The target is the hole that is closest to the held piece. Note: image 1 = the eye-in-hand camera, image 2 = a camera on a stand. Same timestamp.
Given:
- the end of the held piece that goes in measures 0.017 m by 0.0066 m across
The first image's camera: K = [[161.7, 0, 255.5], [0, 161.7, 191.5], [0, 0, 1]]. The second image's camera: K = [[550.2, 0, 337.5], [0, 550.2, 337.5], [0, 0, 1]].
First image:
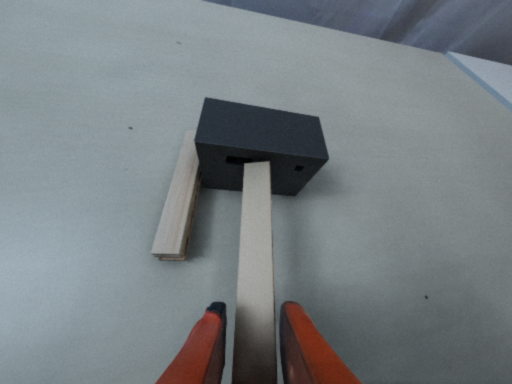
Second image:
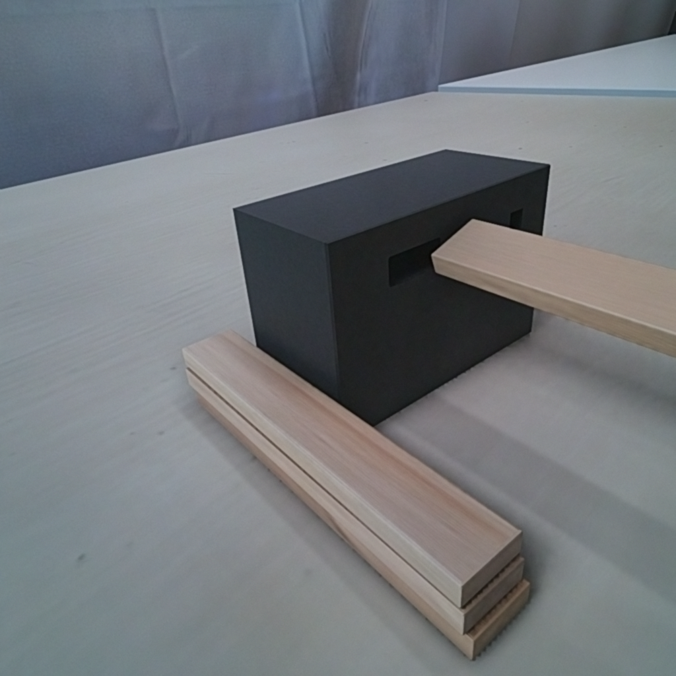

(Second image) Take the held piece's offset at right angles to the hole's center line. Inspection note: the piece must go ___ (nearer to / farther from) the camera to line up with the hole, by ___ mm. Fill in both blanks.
Nearer to, 9.6 mm
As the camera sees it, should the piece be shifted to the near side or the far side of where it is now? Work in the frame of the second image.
the near side
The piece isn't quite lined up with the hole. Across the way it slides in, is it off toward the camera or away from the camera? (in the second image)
away
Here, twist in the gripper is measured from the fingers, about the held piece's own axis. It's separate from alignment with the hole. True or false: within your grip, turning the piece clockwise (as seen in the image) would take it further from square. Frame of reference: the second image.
False
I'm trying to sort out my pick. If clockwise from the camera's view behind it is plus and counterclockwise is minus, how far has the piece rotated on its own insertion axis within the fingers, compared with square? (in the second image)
-12°
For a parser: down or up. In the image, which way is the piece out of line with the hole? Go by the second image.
up
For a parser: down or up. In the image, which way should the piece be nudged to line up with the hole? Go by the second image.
down
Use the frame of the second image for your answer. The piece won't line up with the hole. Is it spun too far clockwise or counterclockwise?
It's spun 19° too far counterclockwise.
